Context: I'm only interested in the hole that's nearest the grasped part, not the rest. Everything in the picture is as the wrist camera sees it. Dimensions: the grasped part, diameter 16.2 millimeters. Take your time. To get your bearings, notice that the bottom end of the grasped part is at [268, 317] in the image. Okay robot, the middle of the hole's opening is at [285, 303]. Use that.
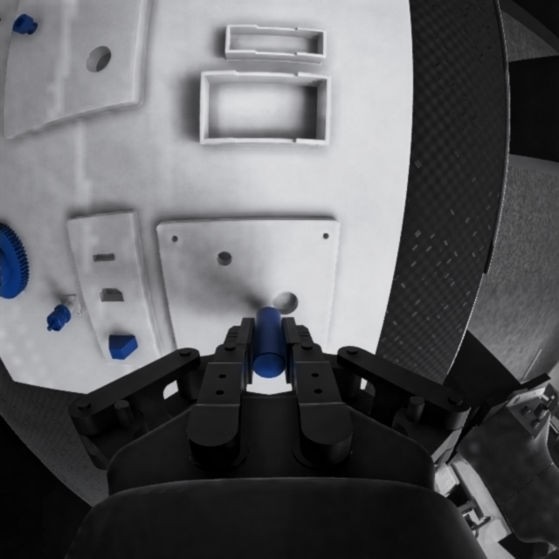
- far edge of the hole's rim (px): [287, 314]
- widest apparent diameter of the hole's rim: 26 px
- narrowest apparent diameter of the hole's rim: 22 px
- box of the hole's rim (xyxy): [271, 291, 298, 314]
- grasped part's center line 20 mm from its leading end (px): [268, 334]
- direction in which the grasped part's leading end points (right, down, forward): [-0.04, -0.35, 0.93]
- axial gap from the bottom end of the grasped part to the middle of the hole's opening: 8.9 mm
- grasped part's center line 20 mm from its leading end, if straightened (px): [271, 336]
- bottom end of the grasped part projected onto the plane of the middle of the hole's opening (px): [267, 310]
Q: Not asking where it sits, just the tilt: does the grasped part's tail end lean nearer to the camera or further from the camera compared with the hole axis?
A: nearer
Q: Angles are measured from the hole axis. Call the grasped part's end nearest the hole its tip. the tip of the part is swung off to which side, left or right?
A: right
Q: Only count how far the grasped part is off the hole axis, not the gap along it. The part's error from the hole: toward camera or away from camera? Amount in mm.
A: Away from camera, 2.4 mm.
